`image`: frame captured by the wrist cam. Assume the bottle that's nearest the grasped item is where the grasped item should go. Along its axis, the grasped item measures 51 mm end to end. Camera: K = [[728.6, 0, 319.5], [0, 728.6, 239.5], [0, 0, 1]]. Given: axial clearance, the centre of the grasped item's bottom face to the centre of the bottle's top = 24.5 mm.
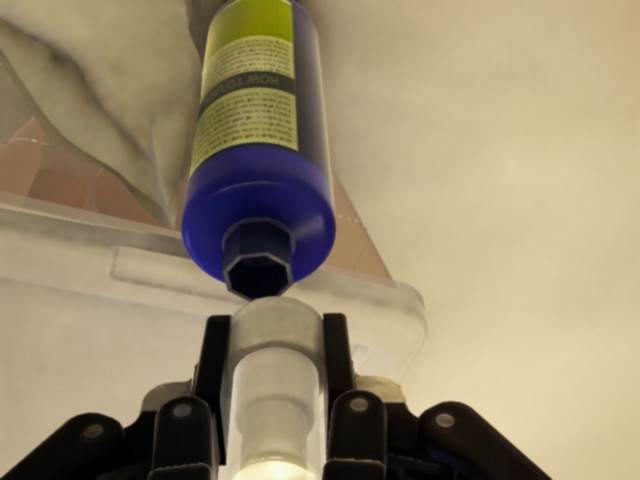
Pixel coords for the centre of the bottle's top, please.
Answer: x=258, y=277
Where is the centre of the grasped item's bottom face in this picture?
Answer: x=277, y=334
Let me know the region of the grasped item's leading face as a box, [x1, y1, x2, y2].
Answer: [227, 295, 326, 369]
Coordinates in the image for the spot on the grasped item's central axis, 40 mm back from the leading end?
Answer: x=274, y=448
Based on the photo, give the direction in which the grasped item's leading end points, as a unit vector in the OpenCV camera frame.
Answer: [-0.03, -0.57, 0.82]
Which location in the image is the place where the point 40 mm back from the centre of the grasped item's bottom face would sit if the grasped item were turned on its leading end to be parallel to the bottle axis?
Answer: x=278, y=461
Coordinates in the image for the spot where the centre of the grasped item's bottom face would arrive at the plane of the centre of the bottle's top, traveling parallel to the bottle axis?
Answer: x=276, y=272
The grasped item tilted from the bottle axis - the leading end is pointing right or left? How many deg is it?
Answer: Right, 1.5°
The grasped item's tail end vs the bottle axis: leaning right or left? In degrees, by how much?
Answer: Left, 1.5°
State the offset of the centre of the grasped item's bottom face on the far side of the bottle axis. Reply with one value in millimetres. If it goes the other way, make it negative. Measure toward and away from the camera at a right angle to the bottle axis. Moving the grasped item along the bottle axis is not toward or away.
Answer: -2.2
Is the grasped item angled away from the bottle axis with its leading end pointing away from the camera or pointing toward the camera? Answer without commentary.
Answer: Away
